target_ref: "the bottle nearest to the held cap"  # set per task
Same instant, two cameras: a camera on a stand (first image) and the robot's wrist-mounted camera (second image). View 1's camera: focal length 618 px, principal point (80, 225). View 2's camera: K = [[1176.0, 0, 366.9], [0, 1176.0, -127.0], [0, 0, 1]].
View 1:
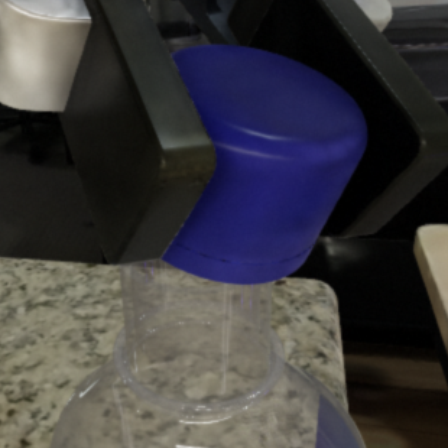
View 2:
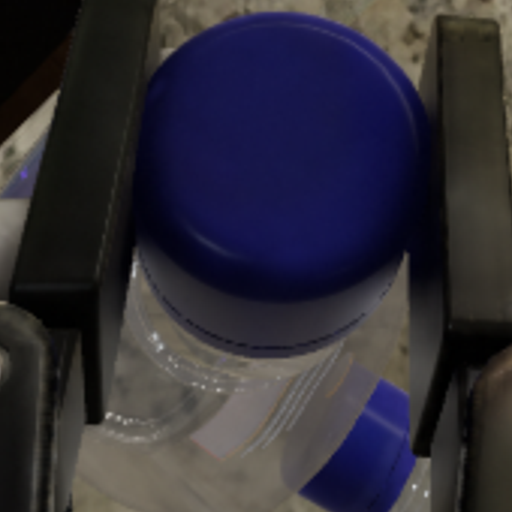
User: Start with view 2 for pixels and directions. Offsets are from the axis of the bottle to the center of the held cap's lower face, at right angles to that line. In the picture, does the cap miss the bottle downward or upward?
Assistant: It misses upward in the picture.
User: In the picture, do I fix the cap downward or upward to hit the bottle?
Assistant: Fix it downward in the picture.
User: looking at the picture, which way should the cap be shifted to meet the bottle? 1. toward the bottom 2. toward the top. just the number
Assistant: 1
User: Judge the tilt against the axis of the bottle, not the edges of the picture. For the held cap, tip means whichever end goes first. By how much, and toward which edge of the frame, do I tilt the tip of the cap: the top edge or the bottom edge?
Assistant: 17.5° toward the top edge
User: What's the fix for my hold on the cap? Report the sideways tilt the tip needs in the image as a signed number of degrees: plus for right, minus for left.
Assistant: -7.3°
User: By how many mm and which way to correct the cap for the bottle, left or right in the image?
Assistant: 1.0 mm right
